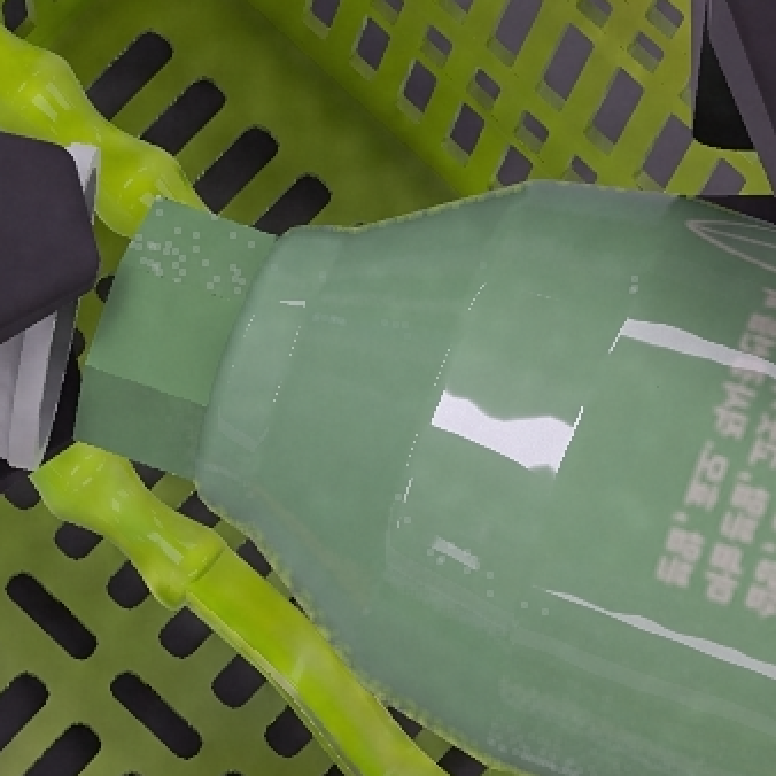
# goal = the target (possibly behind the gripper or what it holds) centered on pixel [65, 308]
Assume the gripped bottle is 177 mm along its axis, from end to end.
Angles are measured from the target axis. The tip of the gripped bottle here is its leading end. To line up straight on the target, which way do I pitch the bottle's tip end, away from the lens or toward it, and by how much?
Toward the lens, 8°

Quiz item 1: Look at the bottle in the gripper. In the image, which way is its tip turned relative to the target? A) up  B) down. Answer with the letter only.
A

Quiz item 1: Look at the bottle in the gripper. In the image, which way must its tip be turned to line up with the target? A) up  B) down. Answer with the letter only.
B

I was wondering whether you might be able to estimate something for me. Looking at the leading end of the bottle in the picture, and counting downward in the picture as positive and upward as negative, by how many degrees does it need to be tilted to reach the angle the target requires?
+8°
